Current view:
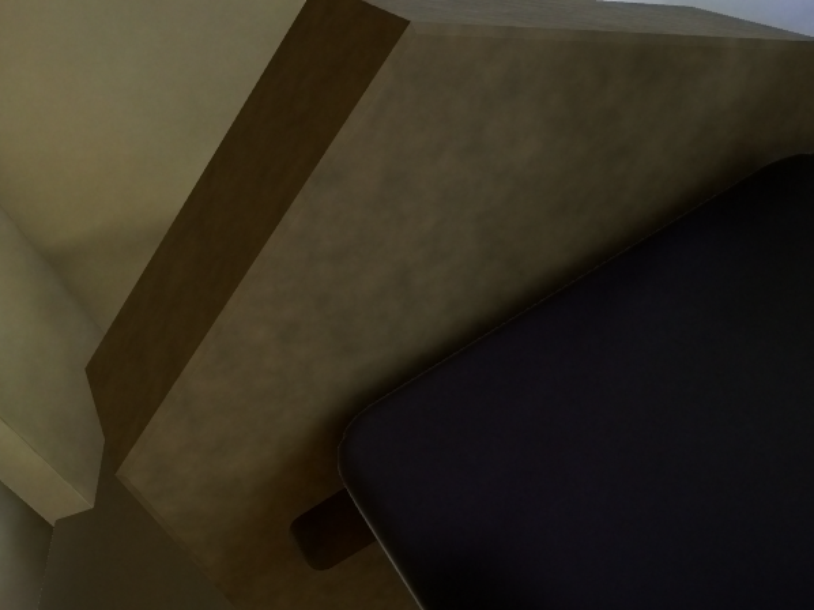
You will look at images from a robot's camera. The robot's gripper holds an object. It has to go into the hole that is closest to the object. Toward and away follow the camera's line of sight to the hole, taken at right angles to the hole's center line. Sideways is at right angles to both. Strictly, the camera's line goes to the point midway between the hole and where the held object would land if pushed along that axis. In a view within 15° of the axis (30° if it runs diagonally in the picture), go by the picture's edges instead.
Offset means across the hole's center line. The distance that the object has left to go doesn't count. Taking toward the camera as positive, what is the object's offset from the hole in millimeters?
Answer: 14.7 mm
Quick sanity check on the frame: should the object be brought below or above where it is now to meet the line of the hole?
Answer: Below
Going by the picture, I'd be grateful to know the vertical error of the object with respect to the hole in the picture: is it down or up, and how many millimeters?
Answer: Up, 16.4 mm
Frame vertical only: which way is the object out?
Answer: Toward the top
